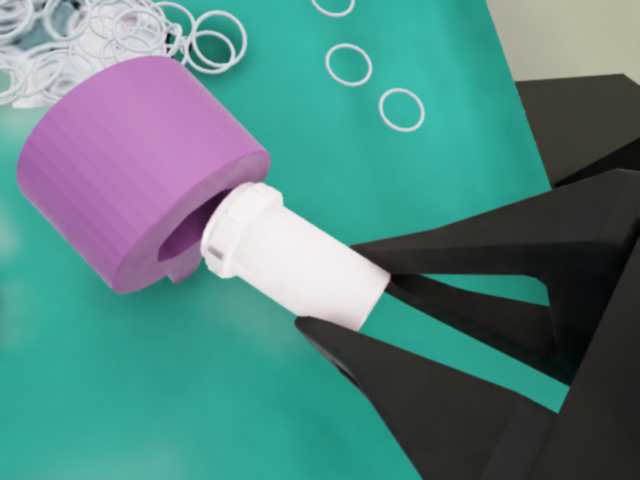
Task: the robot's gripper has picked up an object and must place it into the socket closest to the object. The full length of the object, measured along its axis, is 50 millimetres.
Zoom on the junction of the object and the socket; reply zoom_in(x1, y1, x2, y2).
zoom_in(50, 80, 370, 400)
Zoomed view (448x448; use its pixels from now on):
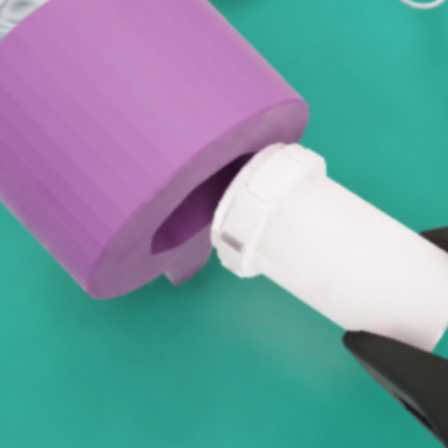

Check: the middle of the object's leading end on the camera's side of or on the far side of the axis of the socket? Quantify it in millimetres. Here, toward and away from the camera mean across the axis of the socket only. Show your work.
Leading end at [248, 194], socket at [209, 202]
Gap along the axis ≈ 4.1 mm
Pushed straight in, it lands at [235, 181]
Its miss has a component of 1.7 px away from the camera
Scale that way ≈ 1.13 px/mm
Offset = 1.7 / 1.13 = 1.5 mm
=> Far side, 1.5 mm

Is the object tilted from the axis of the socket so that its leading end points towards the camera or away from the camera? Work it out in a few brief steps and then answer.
If it were straight, the object would be seen about 78° from end-on
It's seen about 71° from end-on
Its rear end leans 78 - 71 = 7° towards the camera, so its leading end points away from the camera
=> Away

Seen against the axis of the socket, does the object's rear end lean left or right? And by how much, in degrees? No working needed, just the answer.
Right, 12 deg
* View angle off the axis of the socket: 76 deg
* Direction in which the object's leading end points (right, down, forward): [-0.83, -0.53, 0.14]
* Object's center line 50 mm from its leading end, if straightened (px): [410, 362]
